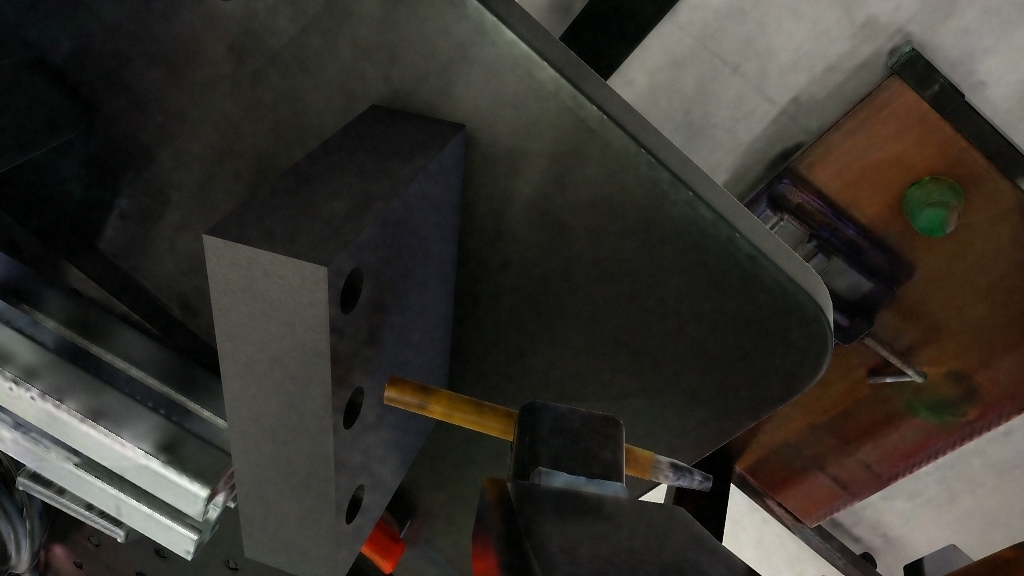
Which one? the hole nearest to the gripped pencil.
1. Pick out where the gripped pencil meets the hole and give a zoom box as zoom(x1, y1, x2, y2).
zoom(290, 250, 540, 500)
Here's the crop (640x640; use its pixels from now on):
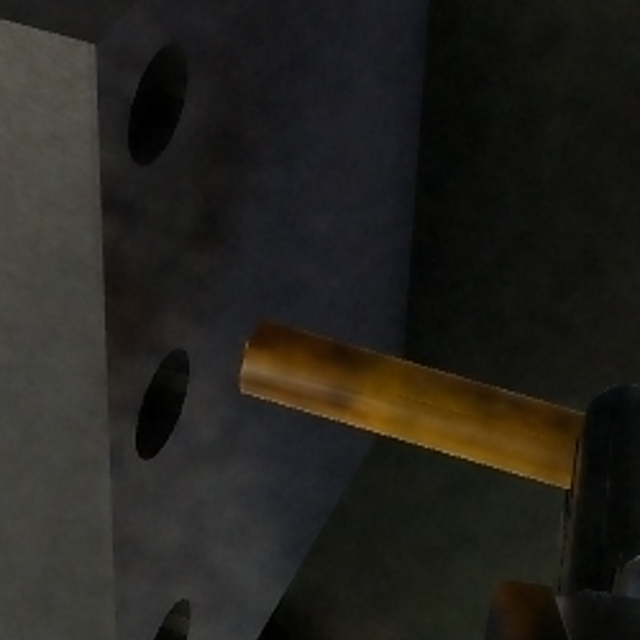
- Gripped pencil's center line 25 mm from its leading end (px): (523, 435)
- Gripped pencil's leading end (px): (242, 352)
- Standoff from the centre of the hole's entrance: 0.64 cm
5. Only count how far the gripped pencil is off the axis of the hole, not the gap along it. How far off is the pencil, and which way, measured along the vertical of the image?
6.1 mm toward the top
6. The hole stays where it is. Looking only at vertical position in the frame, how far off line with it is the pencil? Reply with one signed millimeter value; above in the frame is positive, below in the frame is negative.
+6.1 mm
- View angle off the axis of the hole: 70°
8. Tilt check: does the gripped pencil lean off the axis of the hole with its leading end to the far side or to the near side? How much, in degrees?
Near side, 7°
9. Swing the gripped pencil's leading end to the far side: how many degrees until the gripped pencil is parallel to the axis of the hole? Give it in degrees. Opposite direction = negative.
7
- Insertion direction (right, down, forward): [-0.95, -0.25, 0.20]
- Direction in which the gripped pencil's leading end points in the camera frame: [-0.96, -0.27, 0.08]
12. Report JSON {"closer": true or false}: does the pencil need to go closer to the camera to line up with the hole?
{"closer": false}
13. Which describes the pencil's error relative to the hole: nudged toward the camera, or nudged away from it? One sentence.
It's nudged toward the camera.
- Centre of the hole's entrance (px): (163, 404)
